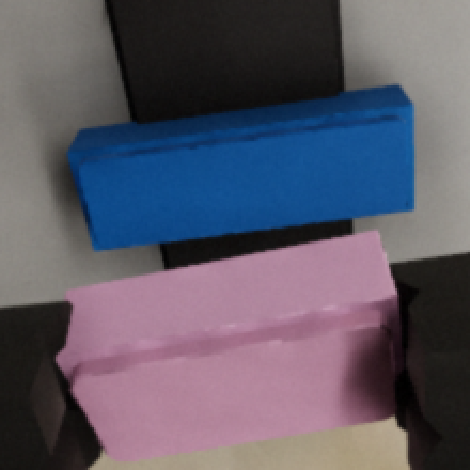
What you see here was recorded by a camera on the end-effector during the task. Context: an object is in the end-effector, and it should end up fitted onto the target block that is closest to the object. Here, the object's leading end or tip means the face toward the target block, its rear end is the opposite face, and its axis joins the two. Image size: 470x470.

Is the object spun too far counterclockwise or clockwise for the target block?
Counterclockwise
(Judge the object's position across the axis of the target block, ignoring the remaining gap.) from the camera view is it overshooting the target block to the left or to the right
to the left
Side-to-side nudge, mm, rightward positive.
2 mm
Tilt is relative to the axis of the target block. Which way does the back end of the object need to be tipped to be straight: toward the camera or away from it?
The back end needs to be tipped toward the camera.
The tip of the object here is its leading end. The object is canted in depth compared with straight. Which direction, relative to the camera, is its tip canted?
Toward the camera
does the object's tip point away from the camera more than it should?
no
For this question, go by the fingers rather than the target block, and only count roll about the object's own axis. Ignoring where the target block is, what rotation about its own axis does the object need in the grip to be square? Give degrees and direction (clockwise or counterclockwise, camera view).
5° clockwise
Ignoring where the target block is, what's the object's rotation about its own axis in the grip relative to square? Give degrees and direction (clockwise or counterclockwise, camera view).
5° counterclockwise
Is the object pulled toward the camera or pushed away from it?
pushed
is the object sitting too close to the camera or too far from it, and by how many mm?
too far from the camera, 2 mm
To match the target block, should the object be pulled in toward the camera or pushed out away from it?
Pulled in
